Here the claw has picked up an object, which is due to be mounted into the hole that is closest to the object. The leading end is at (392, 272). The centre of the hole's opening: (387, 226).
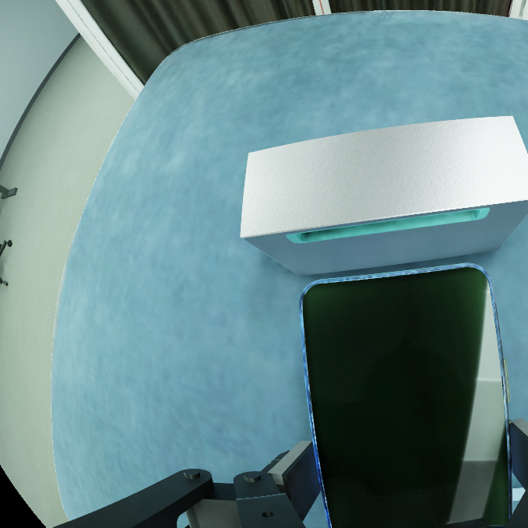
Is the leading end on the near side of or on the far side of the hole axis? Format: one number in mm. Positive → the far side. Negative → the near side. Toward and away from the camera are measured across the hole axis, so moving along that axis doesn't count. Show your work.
Leading end at (392, 272), hole at (387, 226)
Gap along the axis ≈ 20.3 mm
Pushed straight in, it lands at (386, 224)
Its miss has a component of 1.8 px to the near side
Scale that way ≈ 0.88 px/mm
Offset = 1.8 / 0.88 = 2.0 mm
Final answer: -2.0
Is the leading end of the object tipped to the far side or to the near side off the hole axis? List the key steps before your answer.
Leading end at (392, 272)
50 mm back along its center line: (406, 400)
If it were straight, that would be at (407, 400)
The difference has a component of 0.8 px to the far side
At about 0.48 px/mm, that's 0.8 / 0.48 = 1.7 mm
Its rear end leans asin(1.7 / 50) = 2° that way, so its leading end points to the near side
Final answer: near side
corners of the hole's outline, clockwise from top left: (294, 234), (480, 209), (475, 219), (303, 242)
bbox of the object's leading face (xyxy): [307, 259, 476, 283]
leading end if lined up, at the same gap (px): (393, 273)
